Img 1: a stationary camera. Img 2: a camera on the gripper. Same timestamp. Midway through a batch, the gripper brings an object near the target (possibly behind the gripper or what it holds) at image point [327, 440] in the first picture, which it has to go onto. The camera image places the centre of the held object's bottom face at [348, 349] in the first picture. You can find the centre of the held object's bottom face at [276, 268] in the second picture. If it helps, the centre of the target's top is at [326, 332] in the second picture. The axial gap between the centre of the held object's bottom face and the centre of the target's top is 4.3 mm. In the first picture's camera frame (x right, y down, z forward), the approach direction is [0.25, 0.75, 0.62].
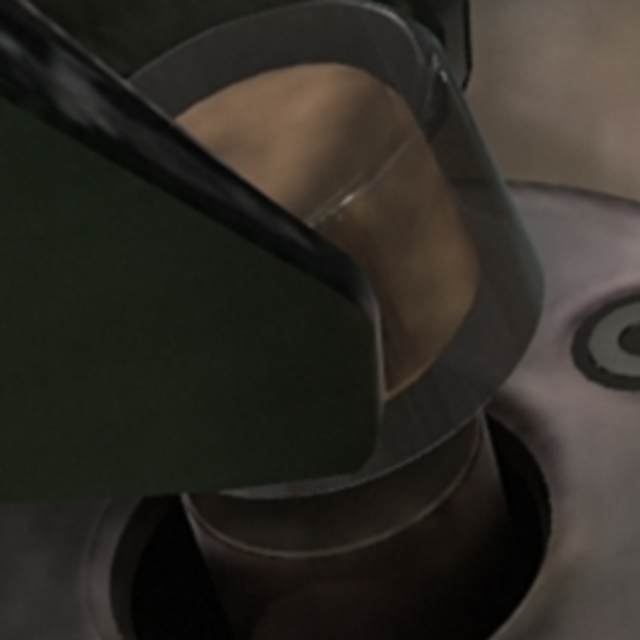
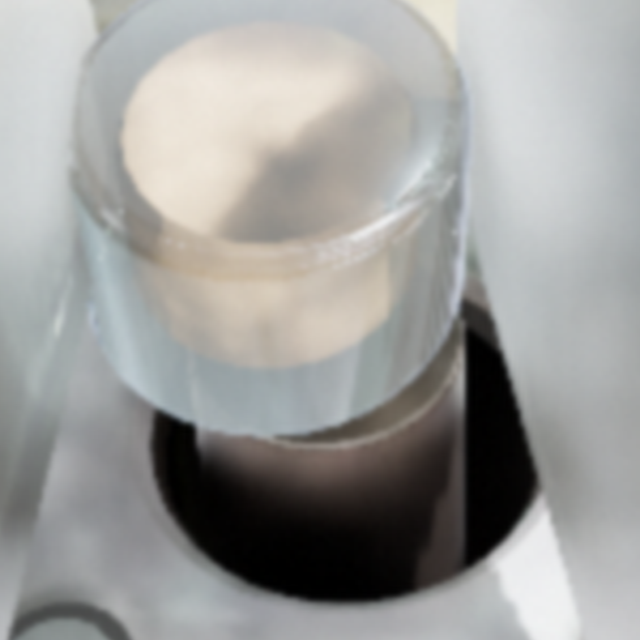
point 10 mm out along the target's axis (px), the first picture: [287, 312]
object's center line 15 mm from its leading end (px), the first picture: [244, 156]
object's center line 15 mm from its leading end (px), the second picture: [267, 117]
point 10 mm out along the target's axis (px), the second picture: [320, 219]
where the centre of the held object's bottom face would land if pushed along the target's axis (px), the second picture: [280, 315]
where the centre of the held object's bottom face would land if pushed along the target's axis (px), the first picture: [364, 403]

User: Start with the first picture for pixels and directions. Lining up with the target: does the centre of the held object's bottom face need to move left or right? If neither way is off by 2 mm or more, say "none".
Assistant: left

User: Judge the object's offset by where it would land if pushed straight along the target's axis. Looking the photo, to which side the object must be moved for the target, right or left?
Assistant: Left

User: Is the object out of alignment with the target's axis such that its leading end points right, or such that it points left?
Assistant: right

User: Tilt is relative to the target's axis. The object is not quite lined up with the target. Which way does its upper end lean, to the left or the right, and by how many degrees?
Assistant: To the left, 9°

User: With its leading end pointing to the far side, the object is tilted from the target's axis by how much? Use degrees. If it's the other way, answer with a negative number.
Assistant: -3

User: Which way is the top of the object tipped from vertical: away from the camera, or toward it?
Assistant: away

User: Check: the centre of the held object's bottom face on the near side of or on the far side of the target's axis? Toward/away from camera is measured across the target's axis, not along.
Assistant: far side
